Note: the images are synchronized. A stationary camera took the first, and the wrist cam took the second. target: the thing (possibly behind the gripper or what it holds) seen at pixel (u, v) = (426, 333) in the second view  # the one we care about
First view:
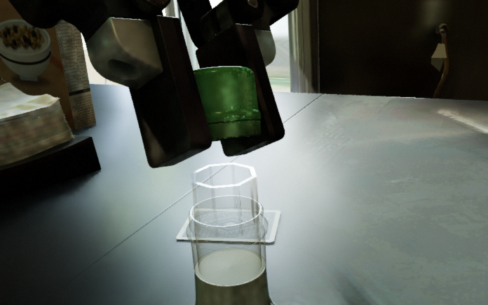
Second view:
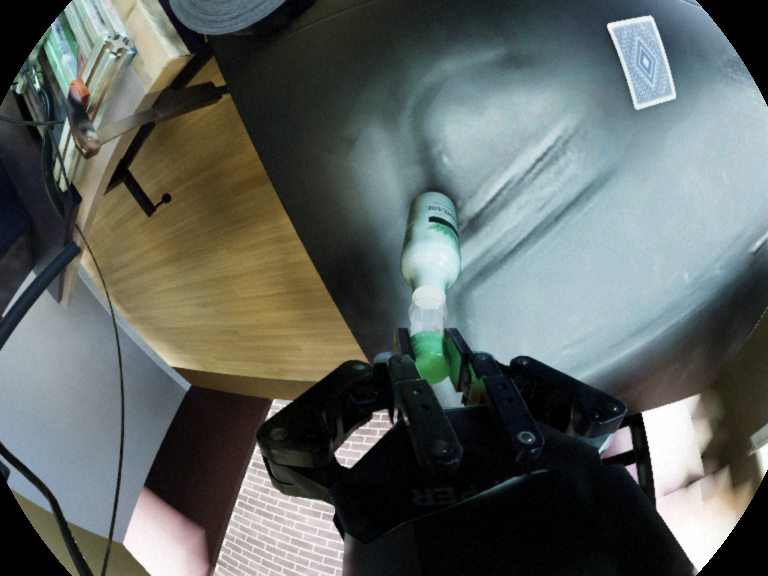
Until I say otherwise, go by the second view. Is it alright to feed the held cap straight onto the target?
Not yet. Tilt the held cap's tail end 12° to the left and 14° further from the camera, pivoting on its leading end. Then push it straight on.
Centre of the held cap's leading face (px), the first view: [219, 140]
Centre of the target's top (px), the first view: [223, 174]
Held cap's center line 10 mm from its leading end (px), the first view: [215, 106]
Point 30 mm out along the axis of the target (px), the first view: [215, 75]
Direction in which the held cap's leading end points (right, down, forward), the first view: [0.11, 0.99, 0.01]
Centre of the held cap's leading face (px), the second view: [425, 347]
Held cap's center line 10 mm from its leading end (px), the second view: [427, 359]
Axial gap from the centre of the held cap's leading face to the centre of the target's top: 0.0110 m
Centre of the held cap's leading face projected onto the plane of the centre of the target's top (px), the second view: [426, 333]
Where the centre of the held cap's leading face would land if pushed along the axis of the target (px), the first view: [221, 174]
